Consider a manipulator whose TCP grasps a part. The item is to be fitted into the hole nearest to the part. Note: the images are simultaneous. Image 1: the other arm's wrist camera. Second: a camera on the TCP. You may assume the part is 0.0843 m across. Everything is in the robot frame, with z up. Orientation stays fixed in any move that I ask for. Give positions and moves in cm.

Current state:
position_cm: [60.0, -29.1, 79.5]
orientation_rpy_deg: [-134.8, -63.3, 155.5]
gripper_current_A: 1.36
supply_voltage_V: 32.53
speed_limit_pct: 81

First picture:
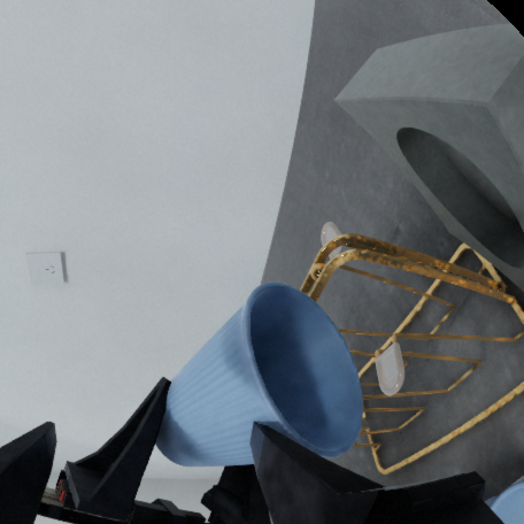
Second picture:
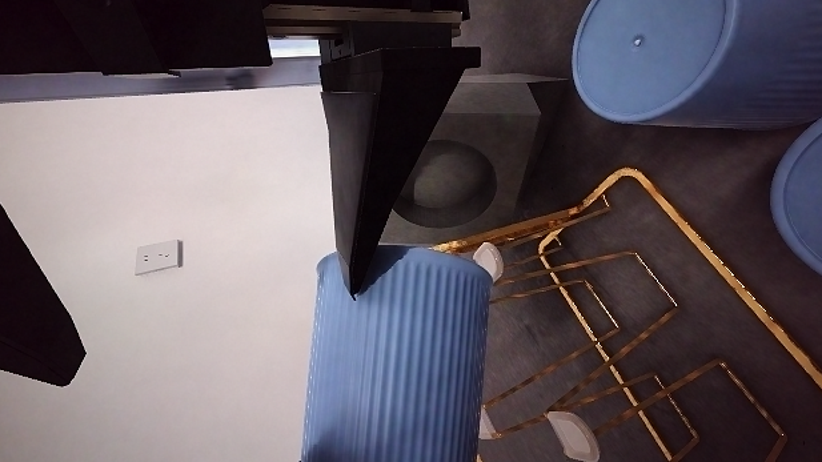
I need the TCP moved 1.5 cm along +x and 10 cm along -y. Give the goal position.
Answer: [61.5, -39.1, 79.5]
